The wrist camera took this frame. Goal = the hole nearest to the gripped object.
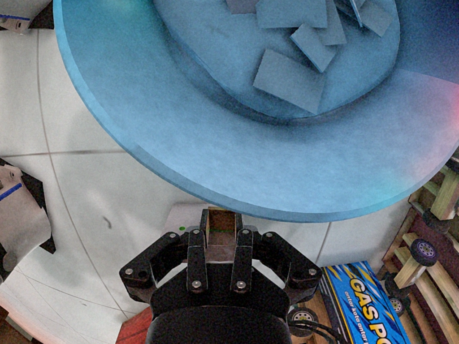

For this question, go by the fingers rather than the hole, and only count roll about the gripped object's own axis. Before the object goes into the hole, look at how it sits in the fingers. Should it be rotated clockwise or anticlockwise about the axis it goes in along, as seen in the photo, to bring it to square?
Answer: It should be rotated anticlockwise.
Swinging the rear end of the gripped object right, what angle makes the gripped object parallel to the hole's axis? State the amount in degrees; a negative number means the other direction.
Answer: -0.7
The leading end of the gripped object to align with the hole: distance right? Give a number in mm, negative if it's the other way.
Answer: 0
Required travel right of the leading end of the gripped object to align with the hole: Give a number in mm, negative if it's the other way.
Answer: 0
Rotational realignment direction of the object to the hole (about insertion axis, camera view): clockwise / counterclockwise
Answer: counterclockwise
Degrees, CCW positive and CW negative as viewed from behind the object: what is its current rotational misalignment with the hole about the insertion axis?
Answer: -5.9°
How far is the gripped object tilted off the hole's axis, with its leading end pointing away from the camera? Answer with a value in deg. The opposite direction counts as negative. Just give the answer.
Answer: -3.4
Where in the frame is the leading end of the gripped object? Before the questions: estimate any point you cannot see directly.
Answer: [222, 228]
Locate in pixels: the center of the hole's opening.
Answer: [222, 229]
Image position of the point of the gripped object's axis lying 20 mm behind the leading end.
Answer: [222, 212]
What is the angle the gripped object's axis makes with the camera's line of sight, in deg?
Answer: 53.6 degrees
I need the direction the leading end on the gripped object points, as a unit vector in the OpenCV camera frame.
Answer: [0.00, 0.93, 0.36]
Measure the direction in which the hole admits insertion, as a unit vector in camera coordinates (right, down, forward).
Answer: [0.01, 0.91, 0.41]
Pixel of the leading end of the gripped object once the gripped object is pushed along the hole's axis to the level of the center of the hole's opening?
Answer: [222, 229]
